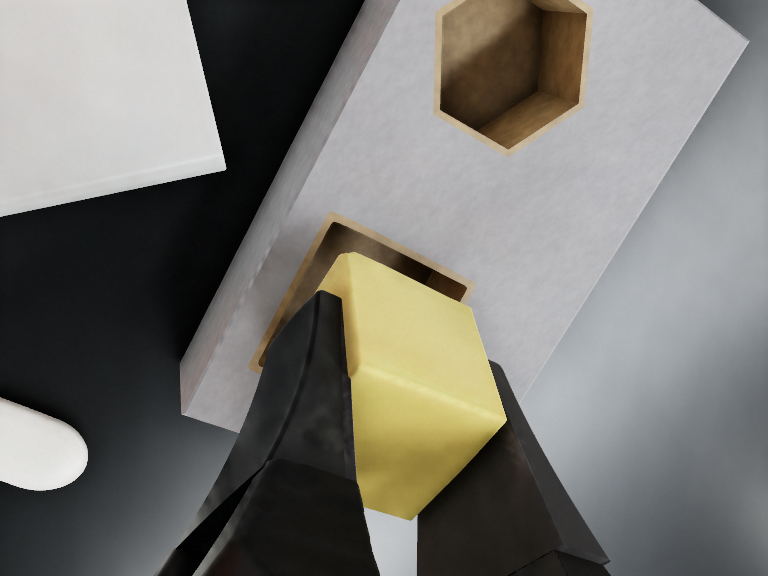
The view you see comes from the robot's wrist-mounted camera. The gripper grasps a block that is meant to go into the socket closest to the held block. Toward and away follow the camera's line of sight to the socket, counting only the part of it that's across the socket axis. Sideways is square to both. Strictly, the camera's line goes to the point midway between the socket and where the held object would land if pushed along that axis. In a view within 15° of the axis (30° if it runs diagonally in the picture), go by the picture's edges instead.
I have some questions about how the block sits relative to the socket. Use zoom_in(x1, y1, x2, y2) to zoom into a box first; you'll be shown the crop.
zoom_in(160, 30, 570, 440)
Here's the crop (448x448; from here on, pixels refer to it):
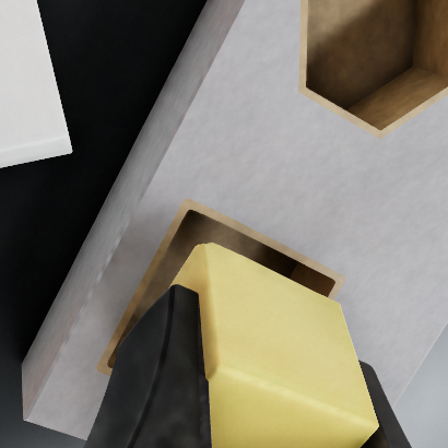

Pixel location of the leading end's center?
(229, 329)

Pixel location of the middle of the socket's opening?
(223, 323)

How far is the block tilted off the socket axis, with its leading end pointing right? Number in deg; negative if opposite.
13.4

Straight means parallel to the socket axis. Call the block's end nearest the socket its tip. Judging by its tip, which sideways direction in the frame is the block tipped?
Right

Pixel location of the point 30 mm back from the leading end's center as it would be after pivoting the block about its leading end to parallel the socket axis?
(270, 401)

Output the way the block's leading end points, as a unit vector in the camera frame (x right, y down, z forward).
[-0.12, -0.59, 0.80]

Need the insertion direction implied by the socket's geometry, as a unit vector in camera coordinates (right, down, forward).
[-0.26, -0.37, 0.89]

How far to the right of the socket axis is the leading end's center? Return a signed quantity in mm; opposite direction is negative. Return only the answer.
0

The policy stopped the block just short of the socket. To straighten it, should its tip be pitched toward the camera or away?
Its tip should be pitched away from the camera.

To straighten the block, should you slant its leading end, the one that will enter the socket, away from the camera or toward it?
away

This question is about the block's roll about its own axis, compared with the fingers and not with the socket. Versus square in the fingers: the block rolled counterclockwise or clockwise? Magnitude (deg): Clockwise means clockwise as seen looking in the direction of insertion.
Counterclockwise, 1.1 deg

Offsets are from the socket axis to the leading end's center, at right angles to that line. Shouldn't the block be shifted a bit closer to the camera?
No

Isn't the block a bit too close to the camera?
Yes

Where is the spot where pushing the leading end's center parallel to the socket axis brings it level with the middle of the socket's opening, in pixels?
(223, 319)

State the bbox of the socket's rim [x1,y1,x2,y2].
[102, 207, 339, 424]

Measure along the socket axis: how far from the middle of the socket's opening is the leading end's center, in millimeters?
6 mm

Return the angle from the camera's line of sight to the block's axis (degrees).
40.4 deg

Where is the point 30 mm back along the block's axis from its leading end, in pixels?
(246, 436)
